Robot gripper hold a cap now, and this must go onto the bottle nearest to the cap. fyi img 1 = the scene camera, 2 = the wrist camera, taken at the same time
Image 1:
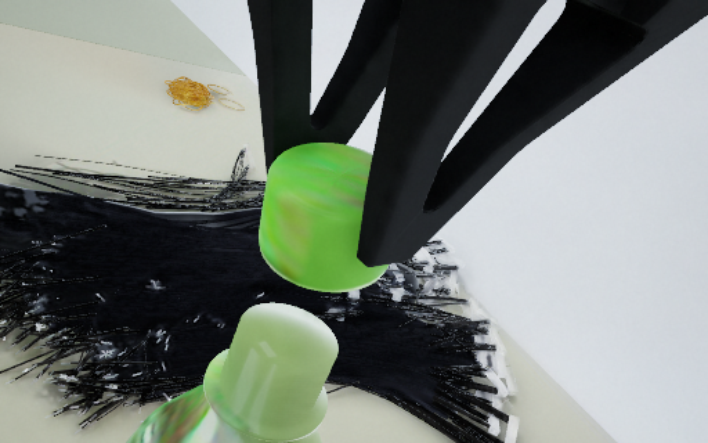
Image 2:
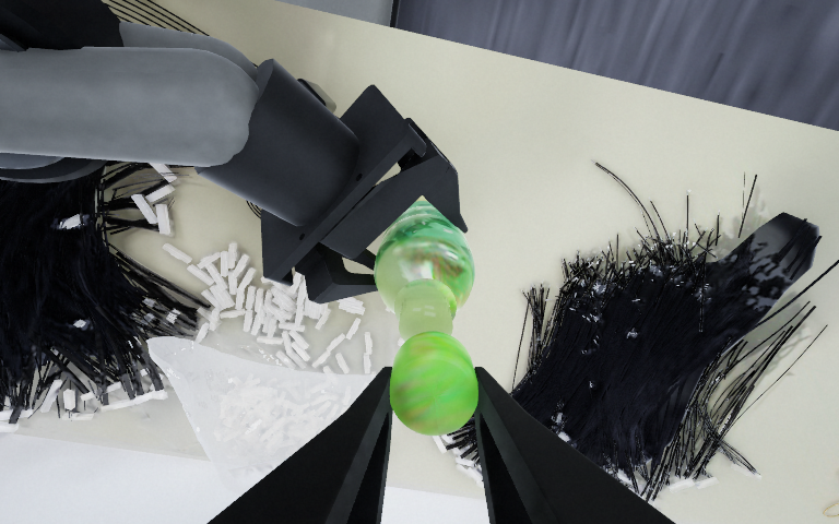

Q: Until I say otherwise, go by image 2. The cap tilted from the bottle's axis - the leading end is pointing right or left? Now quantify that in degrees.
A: 0°
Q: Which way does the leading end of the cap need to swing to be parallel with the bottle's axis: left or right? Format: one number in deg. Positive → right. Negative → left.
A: 0
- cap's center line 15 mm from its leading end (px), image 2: (433, 388)
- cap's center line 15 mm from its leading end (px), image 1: (335, 192)
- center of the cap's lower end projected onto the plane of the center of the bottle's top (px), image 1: (292, 325)
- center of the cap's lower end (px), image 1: (325, 246)
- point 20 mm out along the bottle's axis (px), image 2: (426, 357)
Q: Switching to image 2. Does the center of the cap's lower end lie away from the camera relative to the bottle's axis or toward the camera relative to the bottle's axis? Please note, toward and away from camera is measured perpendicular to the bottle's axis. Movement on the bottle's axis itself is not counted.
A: away
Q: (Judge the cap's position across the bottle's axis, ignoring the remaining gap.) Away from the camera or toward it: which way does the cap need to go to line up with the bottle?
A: toward
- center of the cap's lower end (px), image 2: (432, 368)
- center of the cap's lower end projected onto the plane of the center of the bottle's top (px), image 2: (431, 333)
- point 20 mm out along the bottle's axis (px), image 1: (318, 265)
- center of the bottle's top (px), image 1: (290, 334)
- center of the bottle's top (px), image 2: (425, 327)
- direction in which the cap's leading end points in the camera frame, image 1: [-0.17, 0.79, 0.58]
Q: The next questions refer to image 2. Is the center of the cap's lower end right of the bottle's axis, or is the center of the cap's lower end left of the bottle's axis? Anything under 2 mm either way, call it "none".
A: right
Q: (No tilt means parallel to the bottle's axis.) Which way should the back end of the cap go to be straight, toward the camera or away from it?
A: Away from the camera, by 15°.
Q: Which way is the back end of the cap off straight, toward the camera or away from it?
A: Toward the camera, by 15°.
